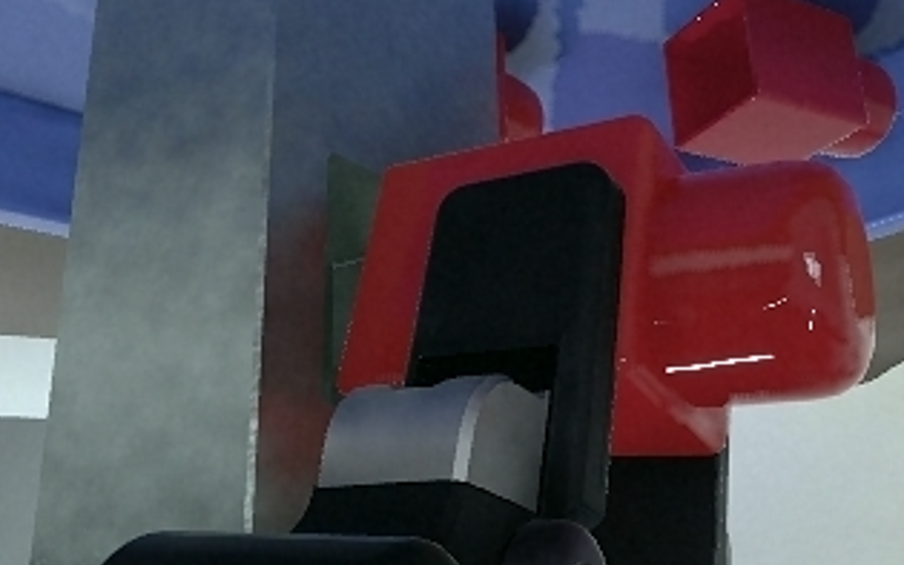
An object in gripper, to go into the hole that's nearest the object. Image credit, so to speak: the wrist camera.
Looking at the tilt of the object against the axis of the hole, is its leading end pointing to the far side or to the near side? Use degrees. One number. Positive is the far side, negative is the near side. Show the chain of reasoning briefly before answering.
Leading end at (434, 318)
50 mm back along its center line: (796, 280)
If it were straight, that would be at (791, 239)
The difference has a component of 2.2 px to the near side
At about 2.07 px/mm, that's 2.2 / 2.07 = 1.1 mm
Its tail end leans asin(1.1 / 50) = 1° that way, so its leading end points to the far side
=> 1

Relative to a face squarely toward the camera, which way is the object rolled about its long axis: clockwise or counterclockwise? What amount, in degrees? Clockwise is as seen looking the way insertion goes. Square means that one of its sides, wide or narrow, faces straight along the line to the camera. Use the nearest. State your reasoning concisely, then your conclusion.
Across its leading end, its midline runs from (413, 429) to (453, 218)
Square to the camera, that would run from (446, 432) to (422, 205)
So it's rolled about 26° clockwise
=> 26° clockwise

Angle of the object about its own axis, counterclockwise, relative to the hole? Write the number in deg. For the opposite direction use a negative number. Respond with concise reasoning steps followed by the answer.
Across its leading end, its midline runs from (413, 429) to (453, 218)
Matched to the hole, that would run from (426, 433) to (441, 211)
So it's rolled about 10° clockwise
=> -10

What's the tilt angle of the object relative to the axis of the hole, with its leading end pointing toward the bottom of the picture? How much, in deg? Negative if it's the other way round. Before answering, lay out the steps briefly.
Leading end at (434, 318)
50 mm back along its center line: (796, 280)
If it were straight, that would be at (791, 239)
The difference has a component of 40.5 px toward the bottom of the picture
At about 8.95 px/mm, that's 40.5 / 8.95 = 4.5 mm
Its tail end leans asin(4.5 / 50) = 5° that way, so its leading end points toward the top of the picture
=> -5

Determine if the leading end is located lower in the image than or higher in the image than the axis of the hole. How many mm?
3.2 mm lower

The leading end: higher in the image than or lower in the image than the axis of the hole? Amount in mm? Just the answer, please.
3.2 mm lower

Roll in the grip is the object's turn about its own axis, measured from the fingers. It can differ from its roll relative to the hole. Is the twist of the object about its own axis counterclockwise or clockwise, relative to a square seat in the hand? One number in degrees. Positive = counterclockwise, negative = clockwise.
0

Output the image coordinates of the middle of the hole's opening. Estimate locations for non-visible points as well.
(410, 300)

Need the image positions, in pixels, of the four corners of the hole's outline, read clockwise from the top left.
(328, 149), (476, 225), (481, 432), (321, 403)

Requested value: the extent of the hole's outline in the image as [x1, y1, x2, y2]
[321, 149, 481, 432]

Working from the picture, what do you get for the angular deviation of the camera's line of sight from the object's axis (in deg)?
53

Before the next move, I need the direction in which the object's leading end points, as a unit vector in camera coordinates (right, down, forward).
[-0.87, 0.10, 0.48]

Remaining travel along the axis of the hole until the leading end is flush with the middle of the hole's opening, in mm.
3.5 mm

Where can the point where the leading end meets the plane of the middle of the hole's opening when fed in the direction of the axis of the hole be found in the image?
(414, 323)

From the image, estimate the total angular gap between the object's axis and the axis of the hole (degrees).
5
